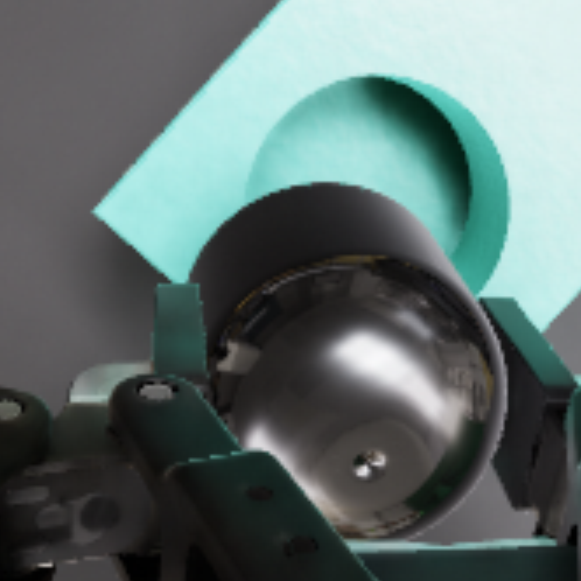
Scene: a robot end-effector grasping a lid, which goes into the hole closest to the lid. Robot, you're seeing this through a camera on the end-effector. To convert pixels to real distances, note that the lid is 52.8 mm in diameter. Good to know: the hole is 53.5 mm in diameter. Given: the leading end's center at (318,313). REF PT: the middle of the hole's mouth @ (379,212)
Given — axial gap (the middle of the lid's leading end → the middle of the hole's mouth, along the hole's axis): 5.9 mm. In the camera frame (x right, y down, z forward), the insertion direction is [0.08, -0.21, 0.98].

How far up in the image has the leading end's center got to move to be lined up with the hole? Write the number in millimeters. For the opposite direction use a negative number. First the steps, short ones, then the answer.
Leading end at (318,313), hole at (379,212)
Gap along the axis ≈ 5.9 mm
Pushed straight in, it lands at (315,306)
Its miss has a component of 95.5 px down in the image
Scale that way ≈ 5.02 px/mm
Offset = 95.5 / 5.02 = 19.0 mm
=> +19.0

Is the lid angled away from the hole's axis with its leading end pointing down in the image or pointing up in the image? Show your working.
Leading end at (318,313)
50 mm back along its center line: (365,455)
If it were straight, that would be at (355,400)
The difference has a component of 57.8 px down in the image
At about 6.47 px/mm, that's 57.8 / 6.47 = 8.9 mm
Its back end leans asin(8.9 / 50) = 10° that way, so its leading end points up in the image
=> up

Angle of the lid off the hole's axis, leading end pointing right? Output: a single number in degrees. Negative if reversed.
-3

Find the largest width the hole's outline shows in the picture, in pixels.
271

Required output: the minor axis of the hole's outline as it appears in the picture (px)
264

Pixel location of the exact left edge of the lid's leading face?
(181,314)

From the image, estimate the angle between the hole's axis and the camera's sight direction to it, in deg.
13

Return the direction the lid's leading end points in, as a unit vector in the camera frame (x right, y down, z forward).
[0.03, -0.38, 0.93]
